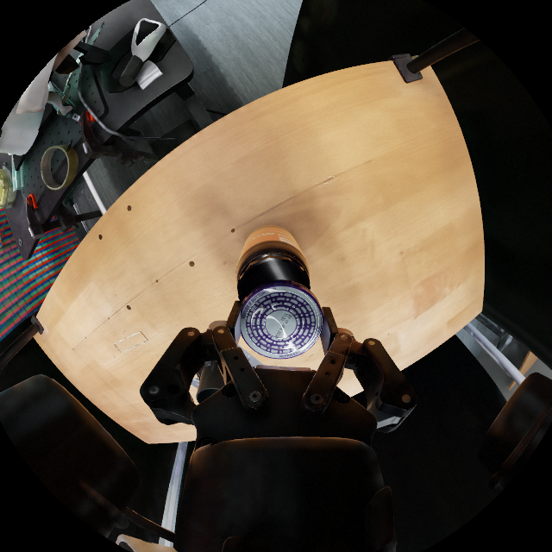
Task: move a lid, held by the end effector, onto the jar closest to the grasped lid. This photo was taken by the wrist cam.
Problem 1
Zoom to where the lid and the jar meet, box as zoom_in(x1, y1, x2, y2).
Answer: zoom_in(210, 260, 370, 420)
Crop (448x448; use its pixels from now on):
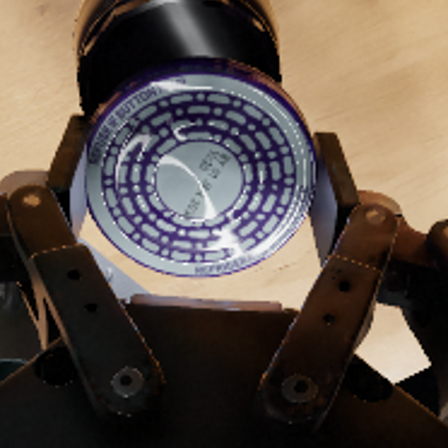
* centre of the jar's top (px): (180,92)
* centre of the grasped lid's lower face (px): (198,168)
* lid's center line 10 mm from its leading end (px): (199,184)
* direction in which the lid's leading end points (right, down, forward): [0.01, -0.24, 0.97]
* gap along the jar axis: 12 mm
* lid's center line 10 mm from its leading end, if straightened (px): (201,188)
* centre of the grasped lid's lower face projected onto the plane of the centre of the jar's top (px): (195,145)
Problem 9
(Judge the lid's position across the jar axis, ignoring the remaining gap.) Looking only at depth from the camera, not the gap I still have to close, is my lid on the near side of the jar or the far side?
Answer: It's on the far side.
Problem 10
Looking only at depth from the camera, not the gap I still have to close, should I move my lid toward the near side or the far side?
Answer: Toward the near side.
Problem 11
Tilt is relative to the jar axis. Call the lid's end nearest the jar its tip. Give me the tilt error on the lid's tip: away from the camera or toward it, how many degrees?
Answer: Away from the camera, 9°
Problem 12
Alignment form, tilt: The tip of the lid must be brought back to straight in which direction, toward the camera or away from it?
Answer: The tip must be brought back 9° toward the camera.
